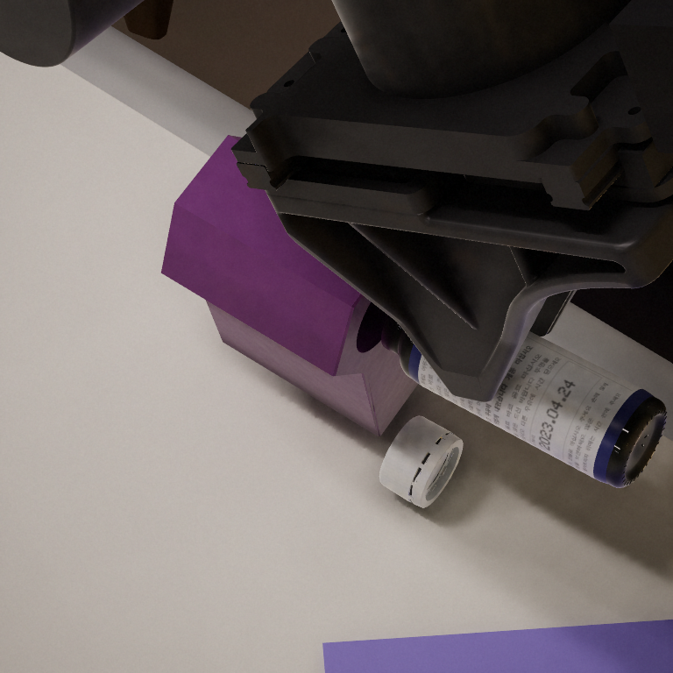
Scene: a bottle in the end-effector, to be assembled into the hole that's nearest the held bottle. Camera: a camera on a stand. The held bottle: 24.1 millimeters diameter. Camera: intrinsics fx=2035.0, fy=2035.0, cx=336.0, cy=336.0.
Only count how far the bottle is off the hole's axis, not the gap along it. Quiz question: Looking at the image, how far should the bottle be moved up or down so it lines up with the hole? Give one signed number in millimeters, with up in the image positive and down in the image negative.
+1 mm
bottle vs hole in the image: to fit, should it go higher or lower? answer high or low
high
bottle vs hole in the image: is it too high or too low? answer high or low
low
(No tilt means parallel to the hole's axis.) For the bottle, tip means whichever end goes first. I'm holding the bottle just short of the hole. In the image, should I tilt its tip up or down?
Up
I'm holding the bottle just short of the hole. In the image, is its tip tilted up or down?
Down
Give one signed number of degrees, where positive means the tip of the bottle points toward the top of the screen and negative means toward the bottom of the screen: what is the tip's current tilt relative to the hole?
-3
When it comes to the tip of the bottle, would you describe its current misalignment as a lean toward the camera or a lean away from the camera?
Away
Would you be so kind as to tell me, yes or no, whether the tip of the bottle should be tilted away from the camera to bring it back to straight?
No
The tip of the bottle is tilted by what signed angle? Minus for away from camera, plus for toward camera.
-6°
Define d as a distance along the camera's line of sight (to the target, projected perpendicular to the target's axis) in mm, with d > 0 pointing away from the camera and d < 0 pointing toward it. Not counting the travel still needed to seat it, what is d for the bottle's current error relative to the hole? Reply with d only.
2
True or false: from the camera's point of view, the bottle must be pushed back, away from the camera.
False
